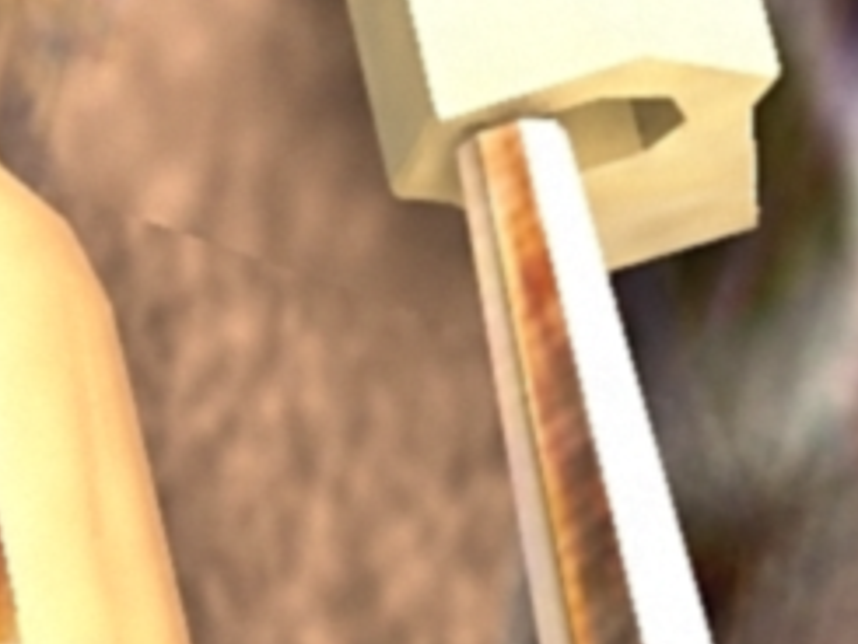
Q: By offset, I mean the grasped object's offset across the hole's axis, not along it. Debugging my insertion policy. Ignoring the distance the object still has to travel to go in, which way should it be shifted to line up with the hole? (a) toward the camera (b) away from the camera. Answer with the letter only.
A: b
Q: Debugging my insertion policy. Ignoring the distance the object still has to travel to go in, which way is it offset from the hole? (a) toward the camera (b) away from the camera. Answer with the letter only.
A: a
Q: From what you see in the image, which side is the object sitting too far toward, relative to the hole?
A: The left
